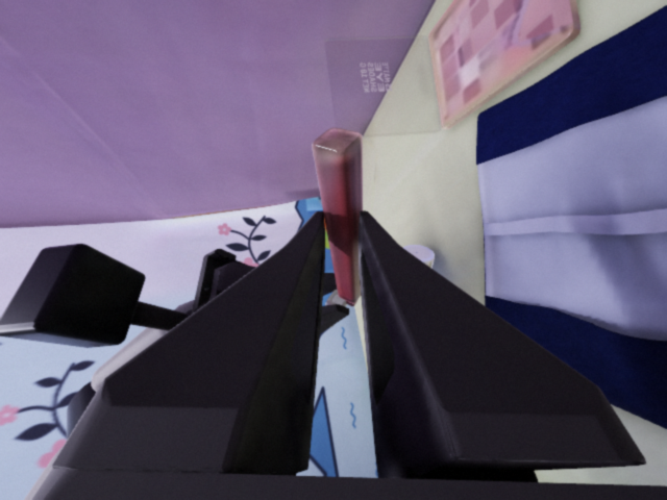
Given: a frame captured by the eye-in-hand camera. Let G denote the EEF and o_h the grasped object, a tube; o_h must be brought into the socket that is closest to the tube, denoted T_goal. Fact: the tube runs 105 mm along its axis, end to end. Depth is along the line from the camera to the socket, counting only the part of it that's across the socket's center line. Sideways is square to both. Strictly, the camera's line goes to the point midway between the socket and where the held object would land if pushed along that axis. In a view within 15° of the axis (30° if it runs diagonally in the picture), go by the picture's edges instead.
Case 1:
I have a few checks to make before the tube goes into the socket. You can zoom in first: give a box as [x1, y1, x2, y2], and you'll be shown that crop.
[280, 240, 390, 350]
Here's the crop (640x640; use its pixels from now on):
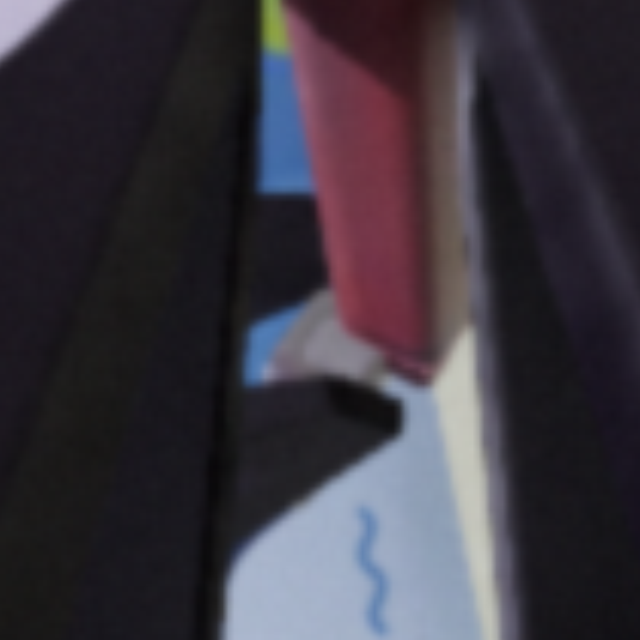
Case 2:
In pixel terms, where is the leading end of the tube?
[416, 357]
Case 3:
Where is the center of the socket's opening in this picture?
[339, 350]
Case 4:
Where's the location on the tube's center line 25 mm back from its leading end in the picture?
[405, 239]
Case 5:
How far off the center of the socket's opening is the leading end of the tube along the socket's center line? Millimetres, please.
2.8 mm
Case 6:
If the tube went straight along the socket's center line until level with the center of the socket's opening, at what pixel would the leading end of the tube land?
[411, 366]
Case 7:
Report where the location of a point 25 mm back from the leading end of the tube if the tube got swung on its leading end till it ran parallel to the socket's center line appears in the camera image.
[472, 267]
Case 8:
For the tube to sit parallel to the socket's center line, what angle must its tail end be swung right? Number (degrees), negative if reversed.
+16
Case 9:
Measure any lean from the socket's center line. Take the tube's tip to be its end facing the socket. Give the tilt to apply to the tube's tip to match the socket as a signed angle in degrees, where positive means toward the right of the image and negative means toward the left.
-16°
